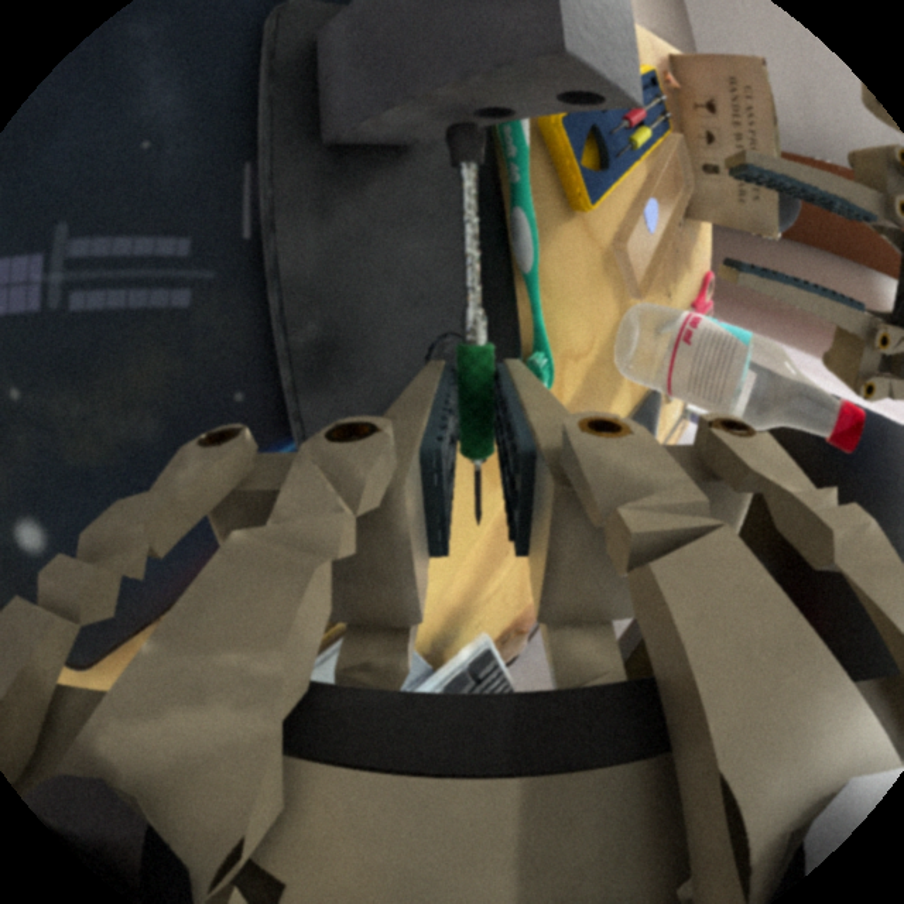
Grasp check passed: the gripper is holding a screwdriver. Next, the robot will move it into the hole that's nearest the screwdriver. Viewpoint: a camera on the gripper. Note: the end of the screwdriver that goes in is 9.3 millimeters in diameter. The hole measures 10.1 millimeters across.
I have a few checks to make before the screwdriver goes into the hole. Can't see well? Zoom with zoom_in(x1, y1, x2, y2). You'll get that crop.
zoom_in(340, 70, 570, 300)
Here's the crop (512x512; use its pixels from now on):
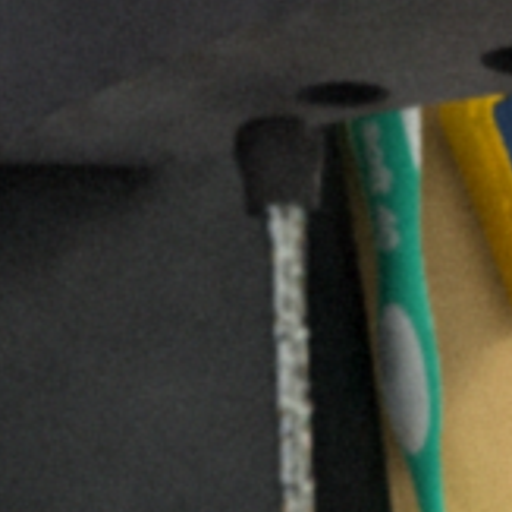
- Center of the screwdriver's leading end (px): (276, 127)
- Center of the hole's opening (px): (342, 94)
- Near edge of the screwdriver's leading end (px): (273, 112)
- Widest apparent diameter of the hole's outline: 96 px
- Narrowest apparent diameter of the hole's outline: 24 px
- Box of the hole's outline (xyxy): [294, 82, 390, 106]
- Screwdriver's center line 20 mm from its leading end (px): (285, 298)
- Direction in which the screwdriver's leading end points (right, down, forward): [-0.05, -0.89, -0.46]
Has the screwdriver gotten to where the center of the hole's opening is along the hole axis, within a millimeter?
No
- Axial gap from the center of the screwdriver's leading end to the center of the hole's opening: 4.6 mm
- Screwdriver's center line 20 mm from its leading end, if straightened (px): (286, 300)
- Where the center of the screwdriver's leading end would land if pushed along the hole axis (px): (274, 89)
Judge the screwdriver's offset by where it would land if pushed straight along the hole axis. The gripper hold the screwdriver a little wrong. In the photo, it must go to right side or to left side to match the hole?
Right side
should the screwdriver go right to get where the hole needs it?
yes
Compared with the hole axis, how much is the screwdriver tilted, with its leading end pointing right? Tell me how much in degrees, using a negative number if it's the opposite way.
0
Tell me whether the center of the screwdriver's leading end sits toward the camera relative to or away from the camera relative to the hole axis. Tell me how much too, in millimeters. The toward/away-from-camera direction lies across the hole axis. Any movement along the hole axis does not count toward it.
2.8 mm toward
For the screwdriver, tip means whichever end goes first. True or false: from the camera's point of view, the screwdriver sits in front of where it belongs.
True
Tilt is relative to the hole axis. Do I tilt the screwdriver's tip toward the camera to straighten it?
Yes.
